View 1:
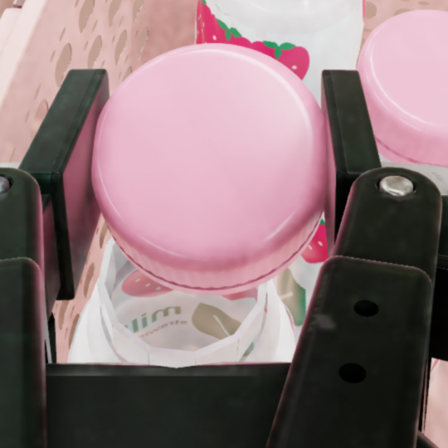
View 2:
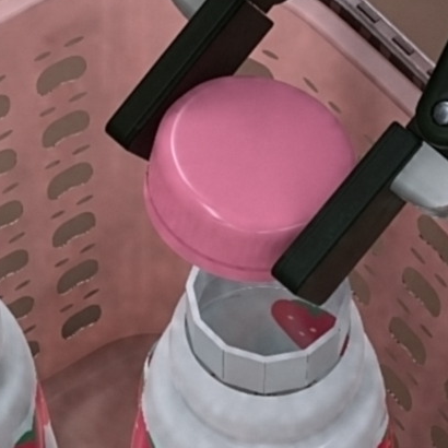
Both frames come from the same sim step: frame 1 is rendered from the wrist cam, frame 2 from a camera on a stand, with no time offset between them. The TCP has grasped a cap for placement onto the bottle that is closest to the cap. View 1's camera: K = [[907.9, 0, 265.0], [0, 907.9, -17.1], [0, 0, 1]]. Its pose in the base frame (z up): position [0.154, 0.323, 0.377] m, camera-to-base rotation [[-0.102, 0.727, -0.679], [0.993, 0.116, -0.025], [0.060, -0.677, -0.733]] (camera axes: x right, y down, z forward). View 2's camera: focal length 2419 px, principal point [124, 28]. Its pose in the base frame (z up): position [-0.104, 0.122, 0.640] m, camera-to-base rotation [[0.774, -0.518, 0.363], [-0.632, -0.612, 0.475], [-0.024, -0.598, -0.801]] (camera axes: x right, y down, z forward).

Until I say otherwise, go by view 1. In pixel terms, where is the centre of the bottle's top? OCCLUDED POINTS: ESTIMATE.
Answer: [184, 272]
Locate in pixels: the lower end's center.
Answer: [214, 179]
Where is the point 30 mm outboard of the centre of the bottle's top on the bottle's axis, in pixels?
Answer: [183, 197]
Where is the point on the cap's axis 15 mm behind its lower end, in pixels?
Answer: [210, 146]
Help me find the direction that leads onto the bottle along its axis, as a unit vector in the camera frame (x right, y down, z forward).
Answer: [-0.06, 0.68, 0.73]
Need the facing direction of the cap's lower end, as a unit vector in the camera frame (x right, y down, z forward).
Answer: [0.00, 0.54, 0.84]
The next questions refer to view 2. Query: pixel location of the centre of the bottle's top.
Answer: [268, 289]
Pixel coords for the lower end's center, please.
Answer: [243, 199]
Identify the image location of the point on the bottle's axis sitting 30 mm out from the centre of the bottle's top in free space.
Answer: [272, 212]
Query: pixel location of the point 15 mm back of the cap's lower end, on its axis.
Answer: [257, 152]
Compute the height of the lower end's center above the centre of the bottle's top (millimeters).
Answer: 31.9 mm
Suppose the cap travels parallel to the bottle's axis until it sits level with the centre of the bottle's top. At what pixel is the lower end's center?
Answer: [241, 281]
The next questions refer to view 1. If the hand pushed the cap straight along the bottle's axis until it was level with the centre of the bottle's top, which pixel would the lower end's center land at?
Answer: [211, 261]
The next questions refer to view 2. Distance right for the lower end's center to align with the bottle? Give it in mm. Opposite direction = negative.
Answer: 5.8
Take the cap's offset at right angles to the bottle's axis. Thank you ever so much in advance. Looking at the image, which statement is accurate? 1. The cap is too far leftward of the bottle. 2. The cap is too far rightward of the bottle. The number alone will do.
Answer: 1
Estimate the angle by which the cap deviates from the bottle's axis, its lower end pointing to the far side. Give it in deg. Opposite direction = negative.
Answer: -5
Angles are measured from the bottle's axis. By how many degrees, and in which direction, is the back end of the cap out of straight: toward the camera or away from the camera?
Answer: 5°, away from the camera
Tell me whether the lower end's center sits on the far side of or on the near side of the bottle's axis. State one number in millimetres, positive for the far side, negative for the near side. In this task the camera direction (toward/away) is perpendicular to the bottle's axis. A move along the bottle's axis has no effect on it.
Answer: 1.6
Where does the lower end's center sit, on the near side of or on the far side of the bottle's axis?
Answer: Far side
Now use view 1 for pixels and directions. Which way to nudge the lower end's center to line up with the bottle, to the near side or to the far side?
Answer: Near side
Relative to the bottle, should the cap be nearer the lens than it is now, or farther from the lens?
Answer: Nearer
